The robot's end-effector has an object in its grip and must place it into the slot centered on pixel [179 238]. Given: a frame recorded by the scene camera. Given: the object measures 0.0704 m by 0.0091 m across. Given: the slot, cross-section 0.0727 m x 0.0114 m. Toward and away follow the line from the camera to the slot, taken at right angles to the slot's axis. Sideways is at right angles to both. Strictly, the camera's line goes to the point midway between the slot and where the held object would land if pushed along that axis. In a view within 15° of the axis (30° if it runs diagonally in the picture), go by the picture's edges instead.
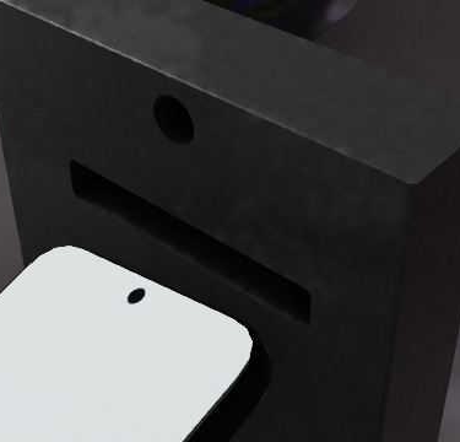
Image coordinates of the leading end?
[164, 290]
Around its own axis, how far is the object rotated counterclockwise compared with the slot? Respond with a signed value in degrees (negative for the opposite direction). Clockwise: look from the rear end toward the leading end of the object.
13.7
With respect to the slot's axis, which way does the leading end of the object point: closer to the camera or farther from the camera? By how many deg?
12.7 degrees closer
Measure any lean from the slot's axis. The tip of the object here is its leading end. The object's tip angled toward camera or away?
toward
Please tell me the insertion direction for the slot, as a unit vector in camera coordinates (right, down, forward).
[0.70, -0.48, 0.53]
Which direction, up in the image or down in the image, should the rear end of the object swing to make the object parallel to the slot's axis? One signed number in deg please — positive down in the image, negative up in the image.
-10.0
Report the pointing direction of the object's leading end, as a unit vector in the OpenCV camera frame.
[0.65, -0.68, 0.34]
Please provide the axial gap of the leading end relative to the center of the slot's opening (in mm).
16
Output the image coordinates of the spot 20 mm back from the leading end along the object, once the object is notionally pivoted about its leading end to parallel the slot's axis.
[94, 343]
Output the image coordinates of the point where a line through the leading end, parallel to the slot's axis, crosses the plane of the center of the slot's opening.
[216, 250]
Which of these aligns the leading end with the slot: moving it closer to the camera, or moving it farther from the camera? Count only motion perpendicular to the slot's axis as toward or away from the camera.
Farther
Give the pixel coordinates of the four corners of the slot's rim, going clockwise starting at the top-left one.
[68, 157], [311, 292], [309, 332], [73, 194]
